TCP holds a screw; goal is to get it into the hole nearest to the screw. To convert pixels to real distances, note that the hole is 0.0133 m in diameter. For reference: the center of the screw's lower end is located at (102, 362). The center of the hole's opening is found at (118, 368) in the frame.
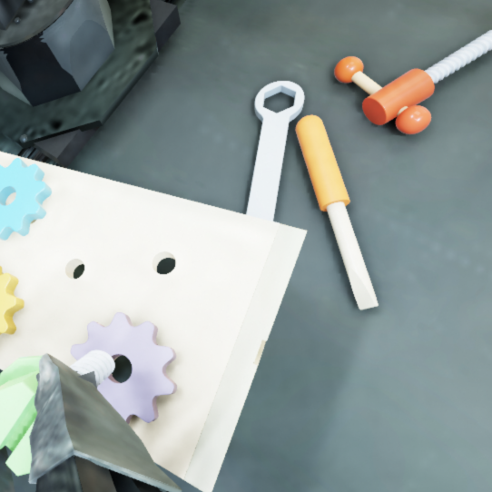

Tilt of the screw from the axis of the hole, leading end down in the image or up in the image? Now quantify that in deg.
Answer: Up, 21°
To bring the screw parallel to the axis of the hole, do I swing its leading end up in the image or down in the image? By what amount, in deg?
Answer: Down, 21°
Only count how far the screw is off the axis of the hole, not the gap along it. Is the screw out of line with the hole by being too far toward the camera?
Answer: Yes
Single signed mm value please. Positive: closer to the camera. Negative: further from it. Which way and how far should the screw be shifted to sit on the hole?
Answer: -2.2
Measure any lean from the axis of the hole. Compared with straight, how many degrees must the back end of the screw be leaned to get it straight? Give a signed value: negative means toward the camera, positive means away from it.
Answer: -2°
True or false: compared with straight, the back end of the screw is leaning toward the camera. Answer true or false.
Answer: false
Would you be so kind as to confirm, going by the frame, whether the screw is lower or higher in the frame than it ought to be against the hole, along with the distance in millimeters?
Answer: Higher, 1.9 mm
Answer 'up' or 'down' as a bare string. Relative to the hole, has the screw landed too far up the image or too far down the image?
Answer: up
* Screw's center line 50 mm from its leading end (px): (38, 415)
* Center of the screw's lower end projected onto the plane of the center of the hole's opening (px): (123, 364)
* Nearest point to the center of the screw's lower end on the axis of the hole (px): (97, 366)
